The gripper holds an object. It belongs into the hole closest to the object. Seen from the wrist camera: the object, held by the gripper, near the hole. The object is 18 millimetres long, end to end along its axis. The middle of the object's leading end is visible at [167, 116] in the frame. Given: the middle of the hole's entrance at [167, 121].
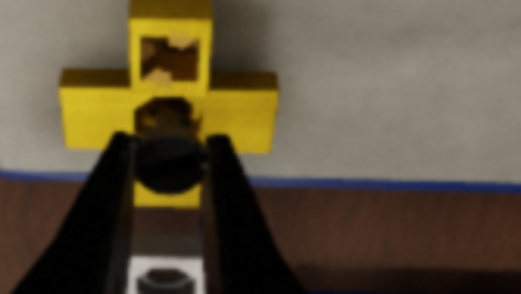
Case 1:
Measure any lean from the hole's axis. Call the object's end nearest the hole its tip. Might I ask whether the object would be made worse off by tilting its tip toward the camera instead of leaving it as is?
No
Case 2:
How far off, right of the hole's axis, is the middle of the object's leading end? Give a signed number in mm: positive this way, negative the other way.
0
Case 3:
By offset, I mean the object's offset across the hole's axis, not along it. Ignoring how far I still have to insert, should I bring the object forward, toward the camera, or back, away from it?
I should bring it back.
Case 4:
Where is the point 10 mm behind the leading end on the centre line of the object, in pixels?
[168, 142]
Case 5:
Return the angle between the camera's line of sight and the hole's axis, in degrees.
46.0
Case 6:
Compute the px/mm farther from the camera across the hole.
3.1
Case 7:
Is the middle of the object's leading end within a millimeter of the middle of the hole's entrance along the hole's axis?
yes
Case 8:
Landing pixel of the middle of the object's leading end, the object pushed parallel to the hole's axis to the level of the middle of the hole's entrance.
[167, 115]
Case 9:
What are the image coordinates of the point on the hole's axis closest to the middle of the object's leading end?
[167, 122]
